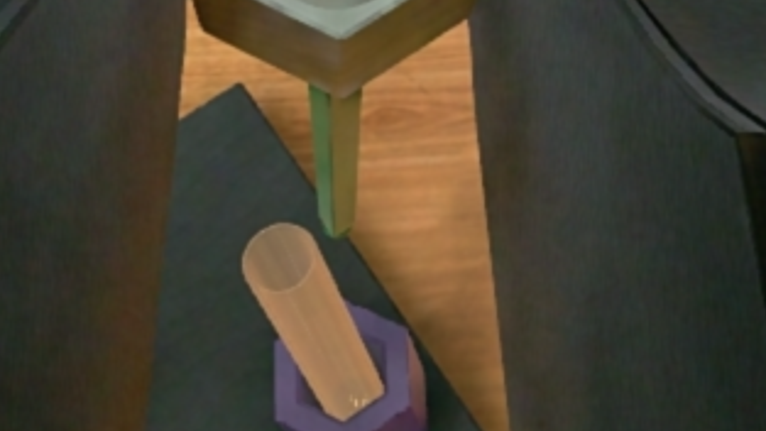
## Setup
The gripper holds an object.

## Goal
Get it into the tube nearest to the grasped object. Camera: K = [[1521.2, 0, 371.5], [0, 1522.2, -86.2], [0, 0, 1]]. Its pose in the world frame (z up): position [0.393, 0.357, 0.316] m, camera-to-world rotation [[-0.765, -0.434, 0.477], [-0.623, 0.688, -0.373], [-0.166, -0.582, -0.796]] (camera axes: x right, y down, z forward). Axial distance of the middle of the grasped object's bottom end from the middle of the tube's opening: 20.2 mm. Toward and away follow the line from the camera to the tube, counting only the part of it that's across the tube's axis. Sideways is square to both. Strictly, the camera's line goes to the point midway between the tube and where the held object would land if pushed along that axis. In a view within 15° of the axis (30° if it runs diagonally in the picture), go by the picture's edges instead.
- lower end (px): (337, 224)
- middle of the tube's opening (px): (280, 259)
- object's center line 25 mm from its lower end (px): (336, 195)
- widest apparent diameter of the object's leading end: 29 px
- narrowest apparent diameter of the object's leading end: 29 px
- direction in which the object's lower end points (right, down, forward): [-0.02, 0.35, 0.94]
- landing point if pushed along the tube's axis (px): (360, 278)
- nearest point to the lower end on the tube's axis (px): (251, 205)
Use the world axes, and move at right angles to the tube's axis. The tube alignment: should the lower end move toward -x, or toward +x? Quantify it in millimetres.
13 mm +x
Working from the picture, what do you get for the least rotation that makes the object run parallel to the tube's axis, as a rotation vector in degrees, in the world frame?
[6, 18, 0]
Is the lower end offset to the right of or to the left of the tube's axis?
right
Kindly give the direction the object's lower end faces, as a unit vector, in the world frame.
[0.31, -0.10, -0.95]
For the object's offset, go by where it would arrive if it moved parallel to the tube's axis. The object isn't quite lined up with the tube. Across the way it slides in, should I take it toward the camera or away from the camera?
away
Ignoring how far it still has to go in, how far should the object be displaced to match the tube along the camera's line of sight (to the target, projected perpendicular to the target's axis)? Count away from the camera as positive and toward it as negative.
+9 mm
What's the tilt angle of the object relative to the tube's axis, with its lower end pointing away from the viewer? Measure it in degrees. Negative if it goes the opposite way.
19
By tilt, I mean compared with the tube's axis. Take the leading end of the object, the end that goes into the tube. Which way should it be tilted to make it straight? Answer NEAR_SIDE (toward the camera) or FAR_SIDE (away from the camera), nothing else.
NEAR_SIDE
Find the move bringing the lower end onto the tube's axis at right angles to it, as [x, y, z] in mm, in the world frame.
[13.0, 5.1, 0.0]
